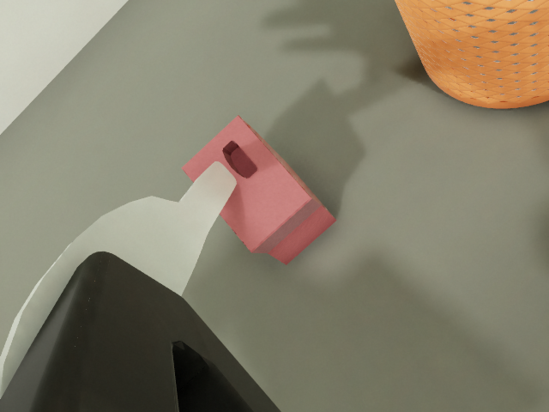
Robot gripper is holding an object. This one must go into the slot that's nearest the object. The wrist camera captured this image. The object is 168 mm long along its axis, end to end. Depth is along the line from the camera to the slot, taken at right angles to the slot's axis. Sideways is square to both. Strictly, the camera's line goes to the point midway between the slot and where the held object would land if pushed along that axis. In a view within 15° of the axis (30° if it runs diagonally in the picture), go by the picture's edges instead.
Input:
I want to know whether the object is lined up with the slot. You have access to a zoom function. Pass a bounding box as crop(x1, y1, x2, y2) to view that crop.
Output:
crop(160, 120, 290, 250)
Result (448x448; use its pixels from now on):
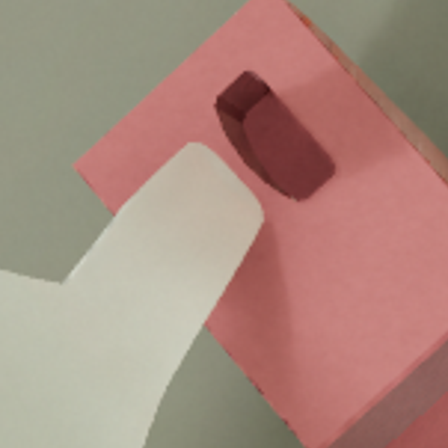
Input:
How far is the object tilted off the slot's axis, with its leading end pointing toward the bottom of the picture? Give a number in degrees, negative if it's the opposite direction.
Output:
-7
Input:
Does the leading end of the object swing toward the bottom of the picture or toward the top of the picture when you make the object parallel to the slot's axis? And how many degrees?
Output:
Down, 7°
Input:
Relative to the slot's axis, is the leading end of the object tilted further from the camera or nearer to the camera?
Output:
Further
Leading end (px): [226, 179]
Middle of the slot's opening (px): [270, 140]
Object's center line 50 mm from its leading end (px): [174, 249]
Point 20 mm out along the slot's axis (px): [214, 104]
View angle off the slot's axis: 19°
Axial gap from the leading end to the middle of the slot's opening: 6 mm
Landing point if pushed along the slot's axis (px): [243, 188]
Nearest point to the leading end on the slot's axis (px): [254, 129]
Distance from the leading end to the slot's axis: 6 mm
